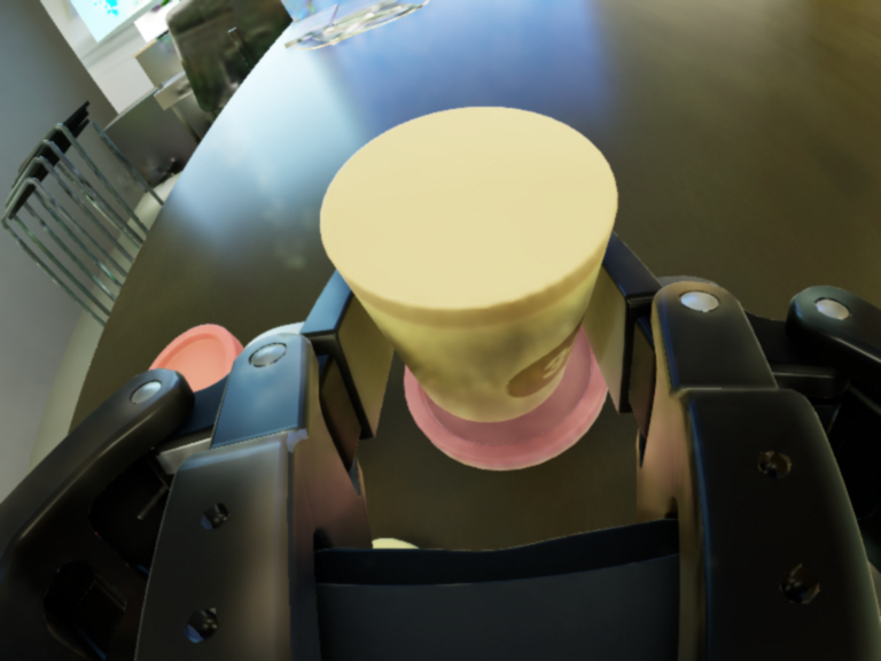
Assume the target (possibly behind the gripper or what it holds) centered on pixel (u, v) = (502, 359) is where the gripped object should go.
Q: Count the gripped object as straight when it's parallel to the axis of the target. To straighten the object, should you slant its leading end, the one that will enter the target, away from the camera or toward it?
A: toward
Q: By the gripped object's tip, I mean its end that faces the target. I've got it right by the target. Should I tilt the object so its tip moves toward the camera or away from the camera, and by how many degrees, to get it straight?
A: Tip toward the camera, 6°
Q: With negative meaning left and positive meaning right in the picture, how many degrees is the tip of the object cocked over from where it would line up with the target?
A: -7°
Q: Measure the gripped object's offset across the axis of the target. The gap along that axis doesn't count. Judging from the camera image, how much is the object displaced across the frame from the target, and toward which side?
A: 2.0 mm toward the left
